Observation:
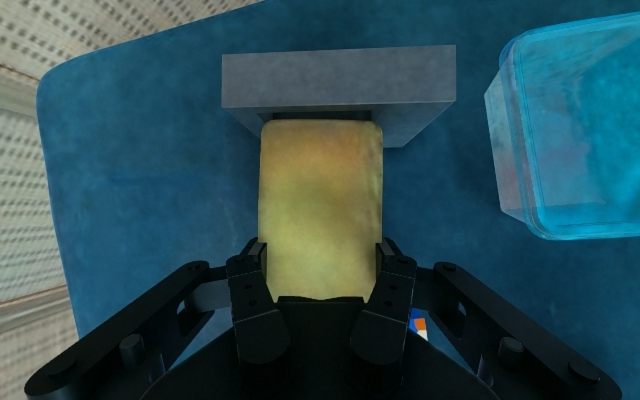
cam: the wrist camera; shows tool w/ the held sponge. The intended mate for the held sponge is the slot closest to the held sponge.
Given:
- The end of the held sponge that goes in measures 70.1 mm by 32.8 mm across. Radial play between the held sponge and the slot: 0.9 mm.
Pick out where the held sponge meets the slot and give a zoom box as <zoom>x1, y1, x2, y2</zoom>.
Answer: <zoom>160, 70, 460, 370</zoom>
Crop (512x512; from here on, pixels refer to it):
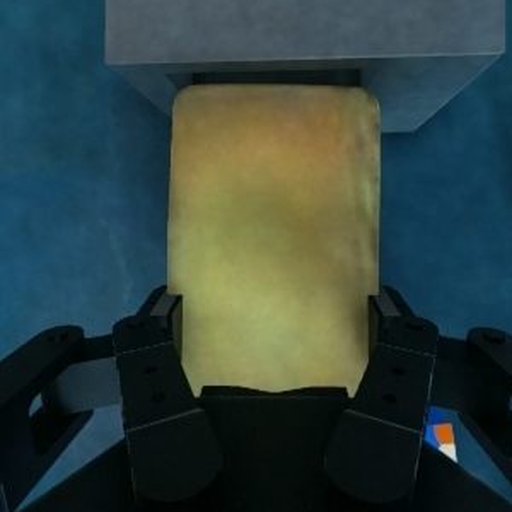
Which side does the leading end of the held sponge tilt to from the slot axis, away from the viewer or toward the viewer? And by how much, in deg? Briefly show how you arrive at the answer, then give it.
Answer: If it were straight, the held sponge would be seen about 72° from end-on
It's seen about 69° from end-on
Its back end leans 72 - 69 = 3° toward the viewer, so its leading end points away from the viewer
Answer: 3° away
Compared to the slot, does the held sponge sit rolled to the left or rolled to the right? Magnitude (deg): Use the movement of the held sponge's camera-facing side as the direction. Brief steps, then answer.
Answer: Across its leading end, its midline runs from (192, 100) to (357, 100)
Matched to the slot, that would run from (193, 102) to (358, 98)
So it's rolled about 4° to the right
Answer: 4° right
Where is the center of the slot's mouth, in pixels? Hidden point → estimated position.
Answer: (272, 88)
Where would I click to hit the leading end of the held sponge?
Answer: (274, 100)
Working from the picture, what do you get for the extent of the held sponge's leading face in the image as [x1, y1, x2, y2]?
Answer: [184, 82, 362, 114]
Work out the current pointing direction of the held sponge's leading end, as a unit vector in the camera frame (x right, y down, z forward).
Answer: [0.01, -1.00, 0.07]
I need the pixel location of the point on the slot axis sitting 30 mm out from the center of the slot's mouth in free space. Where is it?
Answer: (271, 168)
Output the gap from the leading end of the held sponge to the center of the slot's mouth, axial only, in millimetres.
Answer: 4.4
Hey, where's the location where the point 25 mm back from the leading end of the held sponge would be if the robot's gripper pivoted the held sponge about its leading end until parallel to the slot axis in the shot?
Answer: (274, 167)
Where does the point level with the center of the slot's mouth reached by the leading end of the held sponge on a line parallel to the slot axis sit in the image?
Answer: (274, 88)
